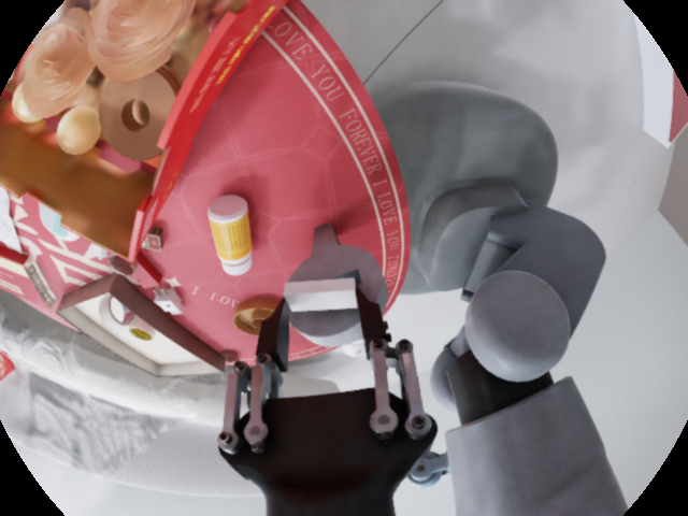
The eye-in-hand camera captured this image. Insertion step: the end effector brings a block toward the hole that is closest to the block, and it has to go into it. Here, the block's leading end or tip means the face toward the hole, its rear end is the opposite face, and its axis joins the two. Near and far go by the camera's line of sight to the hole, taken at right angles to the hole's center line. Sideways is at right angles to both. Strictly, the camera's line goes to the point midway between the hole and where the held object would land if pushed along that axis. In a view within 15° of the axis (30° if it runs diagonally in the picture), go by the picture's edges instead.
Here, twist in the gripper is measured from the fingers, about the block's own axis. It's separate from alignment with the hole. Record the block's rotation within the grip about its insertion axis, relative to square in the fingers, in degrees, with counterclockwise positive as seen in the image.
-7°
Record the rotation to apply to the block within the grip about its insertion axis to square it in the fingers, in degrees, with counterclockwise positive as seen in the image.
+7°
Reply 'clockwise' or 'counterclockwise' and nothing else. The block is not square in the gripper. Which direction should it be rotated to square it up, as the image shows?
counterclockwise
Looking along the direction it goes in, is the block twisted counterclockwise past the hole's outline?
No.
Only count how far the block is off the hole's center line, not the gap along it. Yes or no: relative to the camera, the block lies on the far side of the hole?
No
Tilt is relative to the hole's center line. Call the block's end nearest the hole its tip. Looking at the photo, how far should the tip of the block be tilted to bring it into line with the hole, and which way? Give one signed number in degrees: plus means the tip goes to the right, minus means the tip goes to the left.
14°
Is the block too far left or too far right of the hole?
left
